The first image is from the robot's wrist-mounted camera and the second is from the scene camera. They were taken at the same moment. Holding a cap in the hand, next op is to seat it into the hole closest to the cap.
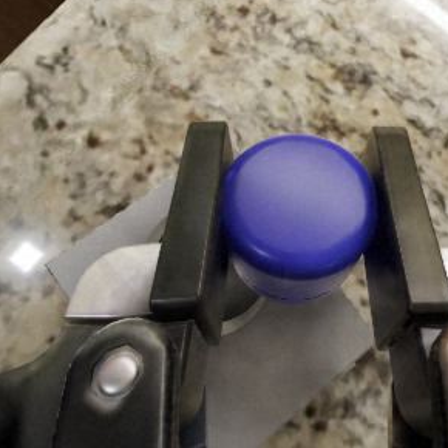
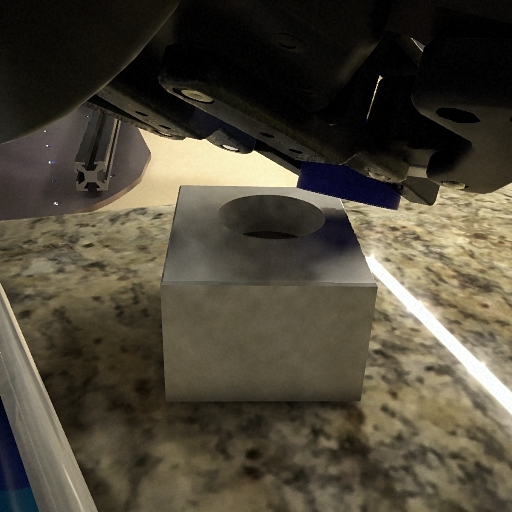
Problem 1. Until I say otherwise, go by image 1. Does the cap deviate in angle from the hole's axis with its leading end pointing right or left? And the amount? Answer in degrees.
right, 2.7°
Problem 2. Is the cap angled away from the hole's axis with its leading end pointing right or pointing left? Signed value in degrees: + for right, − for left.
2.7
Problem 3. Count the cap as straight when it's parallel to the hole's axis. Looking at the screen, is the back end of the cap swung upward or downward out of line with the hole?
upward
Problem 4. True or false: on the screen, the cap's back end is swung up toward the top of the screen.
True
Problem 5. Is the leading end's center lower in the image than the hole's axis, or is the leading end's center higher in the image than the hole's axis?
higher
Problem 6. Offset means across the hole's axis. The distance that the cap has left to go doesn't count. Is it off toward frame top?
Yes
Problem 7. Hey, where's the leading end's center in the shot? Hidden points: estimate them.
(293,237)
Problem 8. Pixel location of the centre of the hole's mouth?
(207,267)
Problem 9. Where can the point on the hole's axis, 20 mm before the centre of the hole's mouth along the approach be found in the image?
(193,280)
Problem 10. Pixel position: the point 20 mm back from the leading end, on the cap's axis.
(299,196)
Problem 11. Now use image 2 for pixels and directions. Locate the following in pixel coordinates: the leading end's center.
(346,199)
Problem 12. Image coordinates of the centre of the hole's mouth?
(271,215)
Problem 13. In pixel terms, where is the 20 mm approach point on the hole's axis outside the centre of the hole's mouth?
(274,151)
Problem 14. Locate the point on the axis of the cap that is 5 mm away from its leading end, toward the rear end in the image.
(350,182)
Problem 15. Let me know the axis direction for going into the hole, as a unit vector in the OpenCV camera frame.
[-0.03, 0.88, 0.47]
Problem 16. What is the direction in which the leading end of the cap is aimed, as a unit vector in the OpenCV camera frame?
[-0.22, 0.97, 0.11]
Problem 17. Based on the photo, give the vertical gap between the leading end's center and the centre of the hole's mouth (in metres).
0.0083 m
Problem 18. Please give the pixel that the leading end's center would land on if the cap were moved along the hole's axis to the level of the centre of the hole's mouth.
(343,225)
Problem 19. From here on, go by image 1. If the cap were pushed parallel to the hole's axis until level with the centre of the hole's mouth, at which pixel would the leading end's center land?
(290,236)
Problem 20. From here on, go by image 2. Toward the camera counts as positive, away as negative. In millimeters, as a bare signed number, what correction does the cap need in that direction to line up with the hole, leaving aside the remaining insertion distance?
-3.3
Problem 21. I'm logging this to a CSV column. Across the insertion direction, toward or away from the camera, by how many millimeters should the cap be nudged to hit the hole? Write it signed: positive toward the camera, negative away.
-3.3
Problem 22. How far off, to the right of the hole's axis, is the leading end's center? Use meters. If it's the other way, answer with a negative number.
0.0217
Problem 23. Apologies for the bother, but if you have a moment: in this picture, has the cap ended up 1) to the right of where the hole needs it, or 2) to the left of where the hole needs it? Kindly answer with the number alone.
1
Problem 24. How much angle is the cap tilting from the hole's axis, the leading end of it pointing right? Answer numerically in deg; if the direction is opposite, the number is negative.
-8.7
